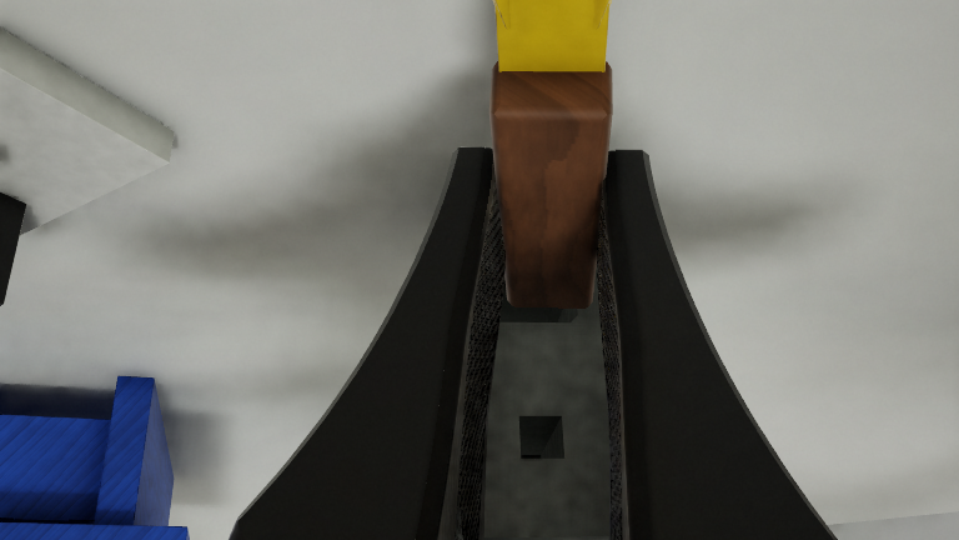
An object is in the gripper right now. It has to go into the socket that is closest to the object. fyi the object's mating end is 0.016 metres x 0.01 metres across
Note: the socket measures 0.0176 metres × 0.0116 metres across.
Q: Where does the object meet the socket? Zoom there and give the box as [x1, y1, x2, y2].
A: [430, 100, 740, 410]
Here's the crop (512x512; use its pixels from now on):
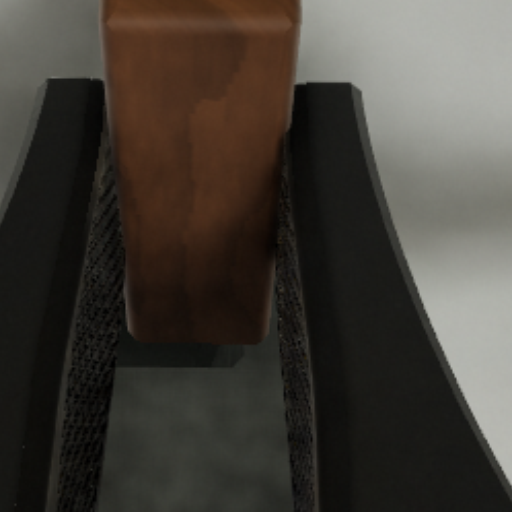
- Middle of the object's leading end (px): x=198, y=308
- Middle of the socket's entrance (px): x=171, y=323
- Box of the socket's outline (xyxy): [98, 280, 245, 368]
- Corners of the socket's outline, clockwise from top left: x=98, y=280, x=238, y=282, x=245, y=368, x=101, y=366
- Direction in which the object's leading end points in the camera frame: [0.07, 0.44, 0.89]
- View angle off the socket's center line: 27 deg
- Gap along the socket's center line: 10.5 mm
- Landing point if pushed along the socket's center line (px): x=185, y=346
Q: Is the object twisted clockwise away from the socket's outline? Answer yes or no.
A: Yes
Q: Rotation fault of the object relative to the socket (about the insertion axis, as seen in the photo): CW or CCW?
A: CW
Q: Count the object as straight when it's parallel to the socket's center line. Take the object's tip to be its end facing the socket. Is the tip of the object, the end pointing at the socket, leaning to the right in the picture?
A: Yes
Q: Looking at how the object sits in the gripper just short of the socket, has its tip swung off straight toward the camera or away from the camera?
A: Its tip has swung 3° away from the camera.
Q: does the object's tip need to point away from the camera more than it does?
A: no
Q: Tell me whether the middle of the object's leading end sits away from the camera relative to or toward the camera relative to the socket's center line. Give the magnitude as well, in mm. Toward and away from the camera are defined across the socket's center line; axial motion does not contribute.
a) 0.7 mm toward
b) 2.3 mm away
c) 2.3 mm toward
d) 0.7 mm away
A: c
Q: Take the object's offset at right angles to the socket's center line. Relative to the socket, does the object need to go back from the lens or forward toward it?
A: Back from the lens, 2.3 mm.
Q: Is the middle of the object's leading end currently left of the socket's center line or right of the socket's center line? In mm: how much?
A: Right, 2.5 mm
